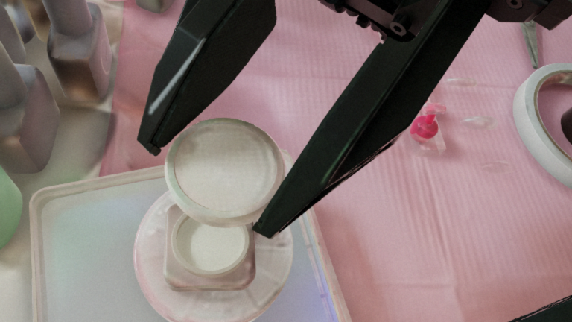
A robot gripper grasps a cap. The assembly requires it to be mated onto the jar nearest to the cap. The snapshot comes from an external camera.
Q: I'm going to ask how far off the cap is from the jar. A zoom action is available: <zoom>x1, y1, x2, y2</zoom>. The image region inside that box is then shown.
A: <zoom>120, 100, 330, 310</zoom>
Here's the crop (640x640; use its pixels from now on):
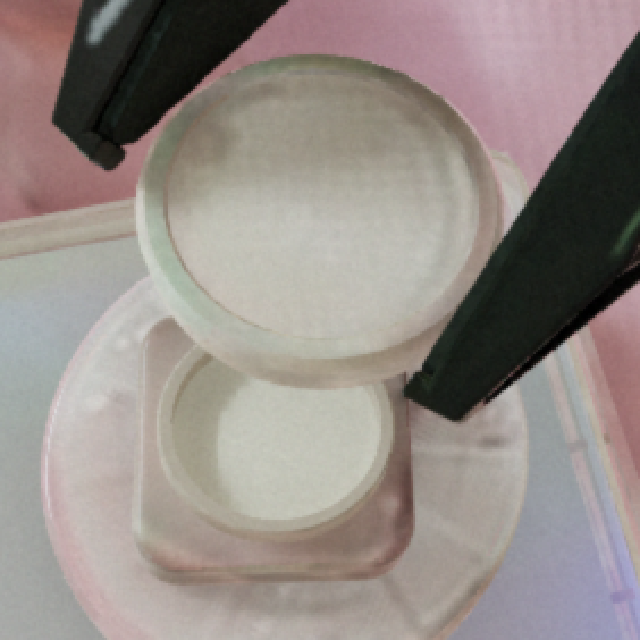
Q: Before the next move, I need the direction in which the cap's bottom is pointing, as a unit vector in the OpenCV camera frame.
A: [-0.11, 0.43, 0.89]
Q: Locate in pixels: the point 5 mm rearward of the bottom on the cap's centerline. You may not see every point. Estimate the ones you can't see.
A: (322, 204)
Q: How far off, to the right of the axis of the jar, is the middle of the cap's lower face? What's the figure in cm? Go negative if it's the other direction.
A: 0.29
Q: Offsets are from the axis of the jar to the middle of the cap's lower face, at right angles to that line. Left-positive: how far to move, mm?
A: 2.9 mm
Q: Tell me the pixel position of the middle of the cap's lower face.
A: (323, 228)
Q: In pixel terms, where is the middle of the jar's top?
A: (276, 421)
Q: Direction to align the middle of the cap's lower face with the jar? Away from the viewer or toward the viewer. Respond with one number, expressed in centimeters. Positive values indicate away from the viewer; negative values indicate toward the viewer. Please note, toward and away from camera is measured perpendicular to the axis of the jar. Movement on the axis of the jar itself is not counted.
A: -0.54
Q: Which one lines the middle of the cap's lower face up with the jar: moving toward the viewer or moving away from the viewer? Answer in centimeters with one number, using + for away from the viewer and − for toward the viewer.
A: -0.54
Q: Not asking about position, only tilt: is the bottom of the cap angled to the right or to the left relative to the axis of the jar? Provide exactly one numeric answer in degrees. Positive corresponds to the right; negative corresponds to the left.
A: 3
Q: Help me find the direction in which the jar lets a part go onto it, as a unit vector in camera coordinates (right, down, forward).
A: [-0.17, 0.49, 0.85]
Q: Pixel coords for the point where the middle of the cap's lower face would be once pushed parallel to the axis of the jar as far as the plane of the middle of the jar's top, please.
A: (307, 377)
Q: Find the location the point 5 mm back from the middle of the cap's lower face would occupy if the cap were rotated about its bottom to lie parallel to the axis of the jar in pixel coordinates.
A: (326, 201)
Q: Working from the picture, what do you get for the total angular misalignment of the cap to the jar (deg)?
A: 5°
